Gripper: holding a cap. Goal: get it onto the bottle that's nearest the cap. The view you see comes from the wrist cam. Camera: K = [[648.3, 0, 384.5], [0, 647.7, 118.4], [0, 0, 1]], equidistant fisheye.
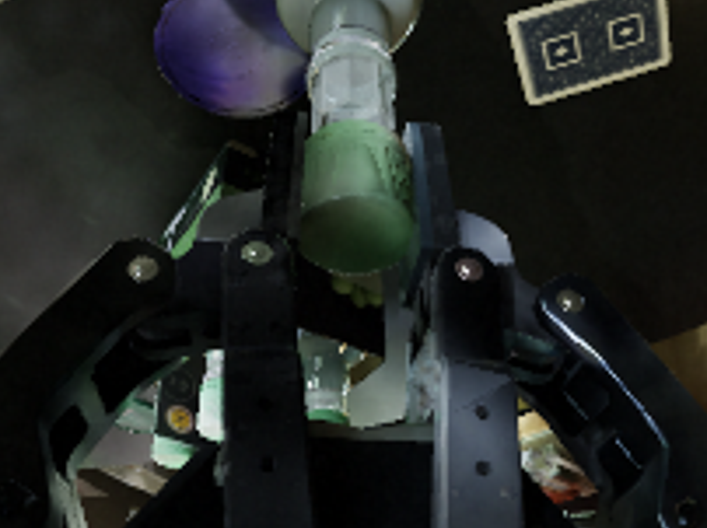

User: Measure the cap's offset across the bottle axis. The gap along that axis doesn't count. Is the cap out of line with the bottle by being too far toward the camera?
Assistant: Yes

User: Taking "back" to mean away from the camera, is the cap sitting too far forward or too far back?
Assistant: too far forward

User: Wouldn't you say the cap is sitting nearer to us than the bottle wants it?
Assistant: Yes
